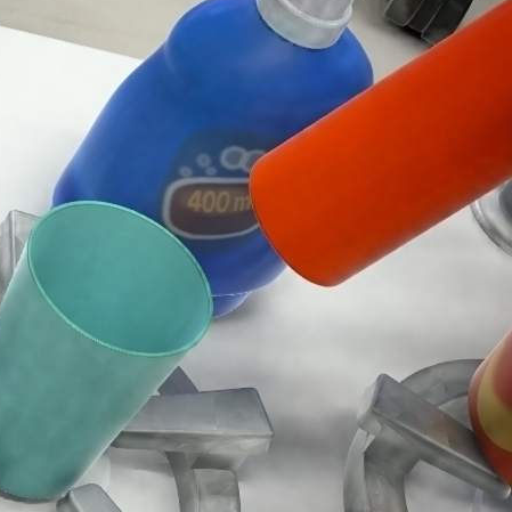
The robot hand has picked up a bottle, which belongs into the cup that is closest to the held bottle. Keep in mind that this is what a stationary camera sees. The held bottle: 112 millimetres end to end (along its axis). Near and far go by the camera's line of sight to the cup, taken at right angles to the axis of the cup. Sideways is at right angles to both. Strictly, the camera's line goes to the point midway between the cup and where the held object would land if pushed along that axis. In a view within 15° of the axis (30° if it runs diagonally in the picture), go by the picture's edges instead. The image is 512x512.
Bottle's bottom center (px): (296, 223)
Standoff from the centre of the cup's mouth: 35.0 mm
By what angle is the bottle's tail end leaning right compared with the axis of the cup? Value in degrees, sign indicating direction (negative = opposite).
21
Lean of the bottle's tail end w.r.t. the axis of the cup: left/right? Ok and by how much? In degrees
21° right
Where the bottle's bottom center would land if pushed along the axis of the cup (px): (233, 317)
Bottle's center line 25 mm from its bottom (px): (378, 171)
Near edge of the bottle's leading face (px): (279, 259)
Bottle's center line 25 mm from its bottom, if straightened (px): (345, 151)
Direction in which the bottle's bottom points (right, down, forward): [-0.72, 0.47, 0.52]
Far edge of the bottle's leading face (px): (313, 188)
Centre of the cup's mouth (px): (121, 277)
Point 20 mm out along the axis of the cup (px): (154, 222)
